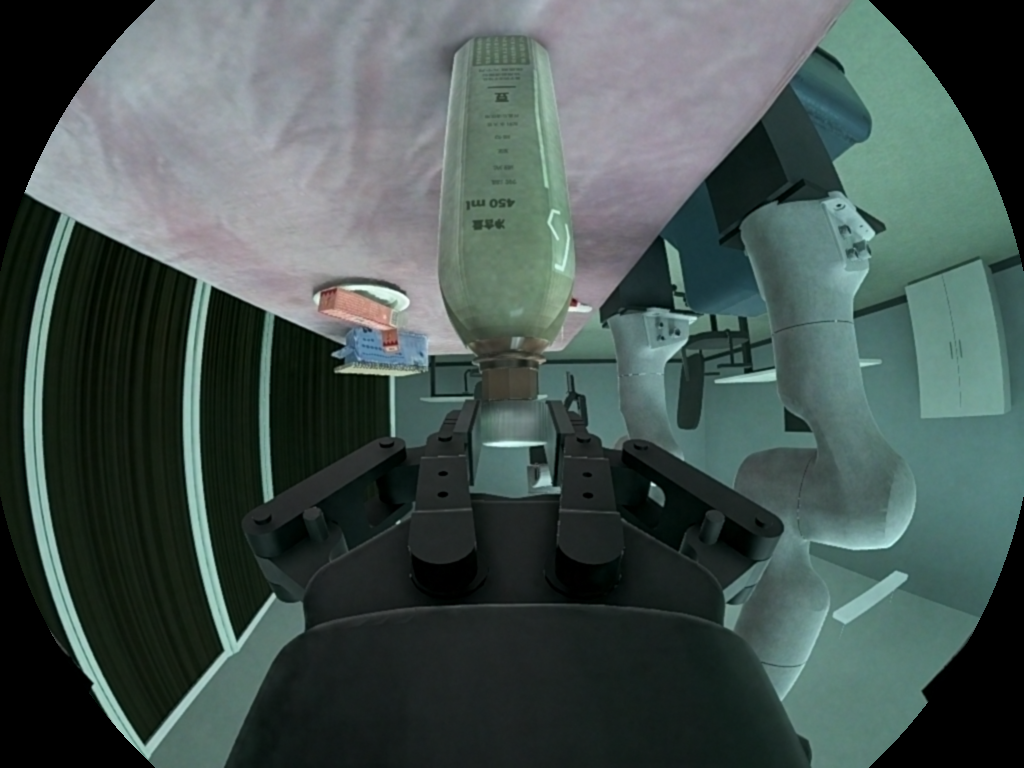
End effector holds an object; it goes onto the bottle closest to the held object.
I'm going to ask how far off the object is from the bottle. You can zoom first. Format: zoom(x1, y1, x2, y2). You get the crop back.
zoom(450, 340, 580, 470)
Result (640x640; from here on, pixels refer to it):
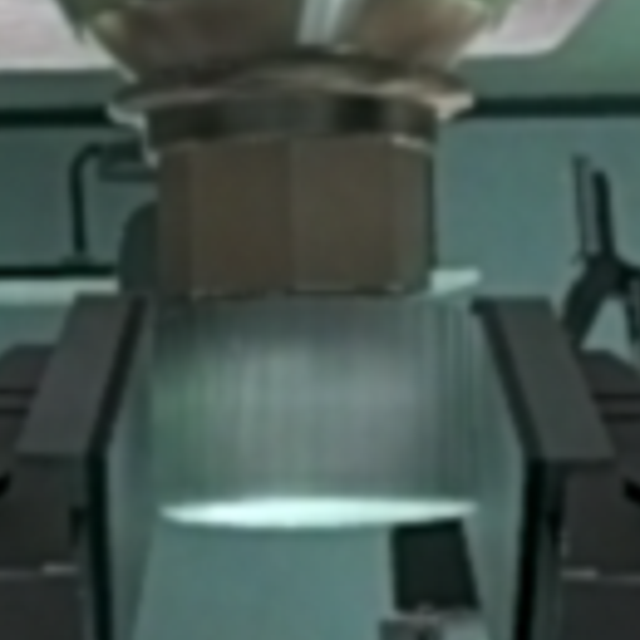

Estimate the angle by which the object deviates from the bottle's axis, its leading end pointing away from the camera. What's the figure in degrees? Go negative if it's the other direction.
8.6

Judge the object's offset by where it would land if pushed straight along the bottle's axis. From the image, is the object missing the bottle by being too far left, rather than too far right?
No

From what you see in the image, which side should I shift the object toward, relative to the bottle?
The left

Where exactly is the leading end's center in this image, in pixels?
x=316, y=325

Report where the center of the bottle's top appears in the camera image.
x=296, y=296

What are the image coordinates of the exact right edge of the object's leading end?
x=482, y=323

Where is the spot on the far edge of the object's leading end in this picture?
x=316, y=352

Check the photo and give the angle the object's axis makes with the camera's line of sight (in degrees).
80.0

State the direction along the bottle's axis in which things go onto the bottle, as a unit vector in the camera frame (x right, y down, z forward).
[-0.03, -1.00, 0.09]

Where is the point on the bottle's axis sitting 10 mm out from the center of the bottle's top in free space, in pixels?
x=299, y=411

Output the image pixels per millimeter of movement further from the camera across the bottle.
0.5

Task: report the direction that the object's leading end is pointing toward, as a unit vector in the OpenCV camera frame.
[-0.01, -0.97, 0.23]

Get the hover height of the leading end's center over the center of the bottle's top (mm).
3

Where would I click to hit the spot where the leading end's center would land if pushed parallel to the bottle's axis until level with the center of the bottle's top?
x=315, y=295
